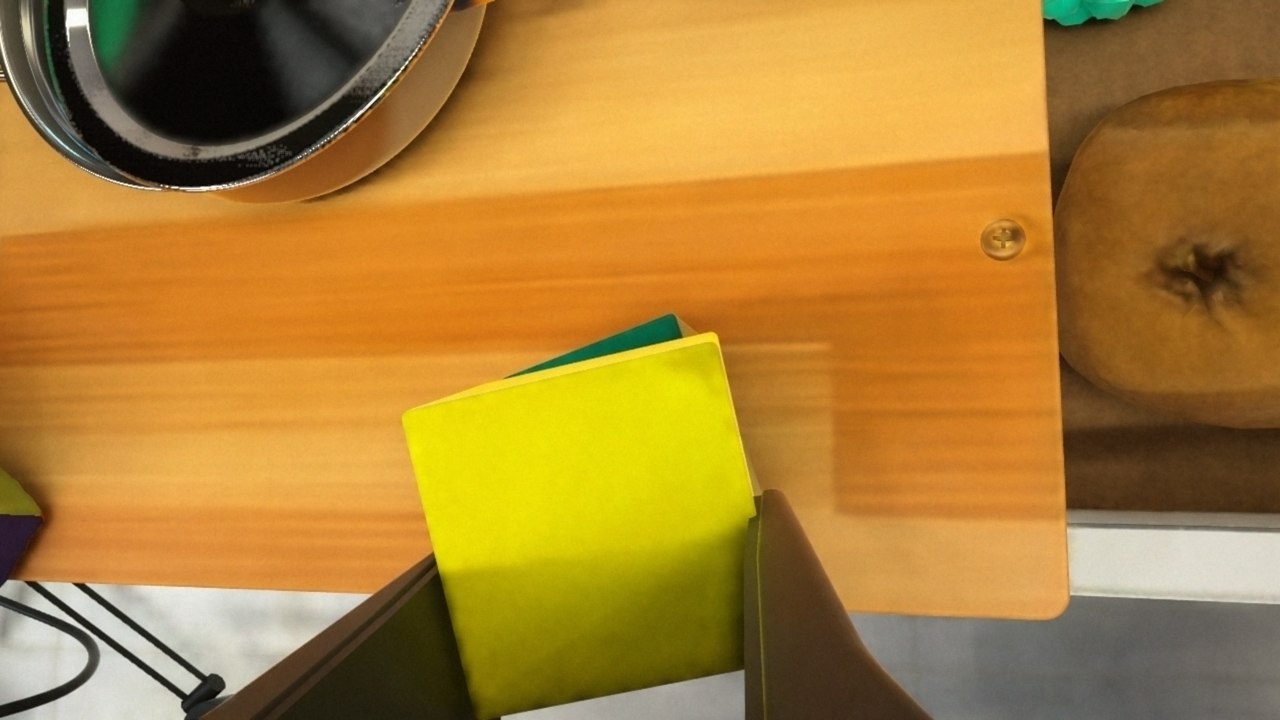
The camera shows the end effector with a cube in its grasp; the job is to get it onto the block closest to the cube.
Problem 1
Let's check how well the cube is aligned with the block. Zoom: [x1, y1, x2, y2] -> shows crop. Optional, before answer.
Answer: [360, 90, 990, 720]
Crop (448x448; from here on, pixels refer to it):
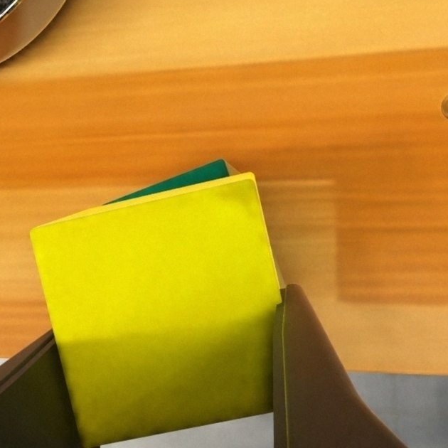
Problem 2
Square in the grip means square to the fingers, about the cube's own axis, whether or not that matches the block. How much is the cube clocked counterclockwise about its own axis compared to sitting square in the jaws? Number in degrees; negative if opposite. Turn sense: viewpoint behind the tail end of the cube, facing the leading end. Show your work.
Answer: Across its leading end, its midline runs from [105, 292] to [272, 256]
Square in the fingers, that would run from [104, 290] to [273, 258]
So it's rolled about 1° counterclockwise
Final answer: 1
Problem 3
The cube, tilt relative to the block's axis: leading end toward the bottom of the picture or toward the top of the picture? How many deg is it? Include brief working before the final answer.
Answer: Leading end at [188, 274]
20 mm back along its center line: [173, 302]
If it were straight, that would be at [148, 274]
The difference has a component of 25.3 px toward the bottom of the picture
At about 7.2 px/mm, that's 25.3 / 7.2 = 3.5 mm
Its tail end leans asin(3.5 / 20) = 10° that way, so its leading end points toward the top of the picture
Final answer: 10 degrees up
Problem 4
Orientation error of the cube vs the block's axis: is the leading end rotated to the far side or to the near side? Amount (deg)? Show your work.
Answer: Leading end at [188, 274]
20 mm back along its center line: [173, 302]
If it were straight, that would be at [148, 274]
The difference has a component of 26.1 px to the near side
At about 6.77 px/mm, that's 26.1 / 6.77 = 3.9 mm
Its tail end leans asin(3.9 / 20) = 11° that way, so its leading end points to the far side
Final answer: 11 degrees to the far side
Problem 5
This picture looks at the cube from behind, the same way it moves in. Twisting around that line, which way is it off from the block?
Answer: Clockwise.
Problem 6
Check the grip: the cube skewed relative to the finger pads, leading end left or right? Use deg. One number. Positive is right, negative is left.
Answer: -5
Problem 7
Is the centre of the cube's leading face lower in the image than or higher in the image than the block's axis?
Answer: lower
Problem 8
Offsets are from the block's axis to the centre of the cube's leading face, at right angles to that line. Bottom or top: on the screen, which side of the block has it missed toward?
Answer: bottom
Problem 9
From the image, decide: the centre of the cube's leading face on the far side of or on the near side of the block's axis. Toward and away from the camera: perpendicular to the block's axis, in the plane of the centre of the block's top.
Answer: near side
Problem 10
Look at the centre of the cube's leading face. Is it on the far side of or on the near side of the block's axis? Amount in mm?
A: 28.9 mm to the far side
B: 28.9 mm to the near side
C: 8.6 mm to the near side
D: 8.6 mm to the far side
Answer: C
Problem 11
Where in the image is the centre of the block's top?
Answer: [179, 246]
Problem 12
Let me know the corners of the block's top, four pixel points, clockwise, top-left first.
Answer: [98, 203], [223, 156], [268, 292], [135, 335]
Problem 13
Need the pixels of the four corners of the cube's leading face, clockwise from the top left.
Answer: [85, 209], [253, 171], [292, 340], [125, 374]
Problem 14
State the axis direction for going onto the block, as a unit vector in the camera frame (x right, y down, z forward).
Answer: [0.26, 0.13, 0.96]
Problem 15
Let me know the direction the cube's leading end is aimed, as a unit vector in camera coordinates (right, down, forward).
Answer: [0.08, -0.06, 0.99]
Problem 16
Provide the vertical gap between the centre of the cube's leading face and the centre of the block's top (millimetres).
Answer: 21.7
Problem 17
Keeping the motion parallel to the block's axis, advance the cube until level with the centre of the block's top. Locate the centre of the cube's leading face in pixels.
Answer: [217, 275]
